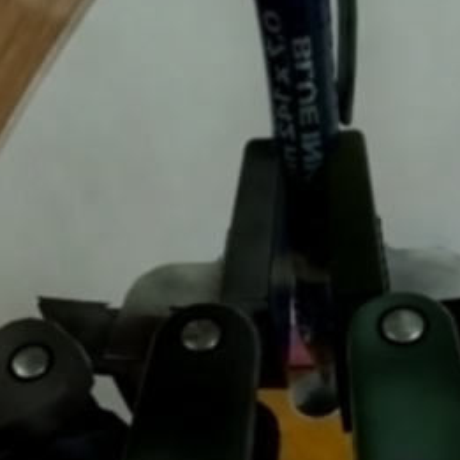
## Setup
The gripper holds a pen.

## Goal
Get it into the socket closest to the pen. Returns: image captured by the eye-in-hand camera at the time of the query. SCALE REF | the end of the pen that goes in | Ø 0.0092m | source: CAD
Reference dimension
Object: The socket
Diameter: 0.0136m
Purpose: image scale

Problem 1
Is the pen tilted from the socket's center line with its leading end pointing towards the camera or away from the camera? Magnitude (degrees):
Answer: away, 4.3°
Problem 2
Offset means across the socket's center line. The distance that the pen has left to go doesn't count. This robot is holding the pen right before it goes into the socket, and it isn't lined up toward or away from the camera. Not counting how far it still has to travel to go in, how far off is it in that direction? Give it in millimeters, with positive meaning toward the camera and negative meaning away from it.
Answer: -1.5 mm
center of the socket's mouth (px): (317, 395)
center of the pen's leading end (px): (328, 381)
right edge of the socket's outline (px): (343, 392)
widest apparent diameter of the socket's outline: 52 px
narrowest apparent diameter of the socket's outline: 42 px
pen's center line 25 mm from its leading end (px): (323, 331)
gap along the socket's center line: 4.6 mm
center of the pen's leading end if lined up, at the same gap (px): (316, 387)
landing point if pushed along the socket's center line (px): (329, 389)
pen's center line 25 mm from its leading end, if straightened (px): (322, 324)
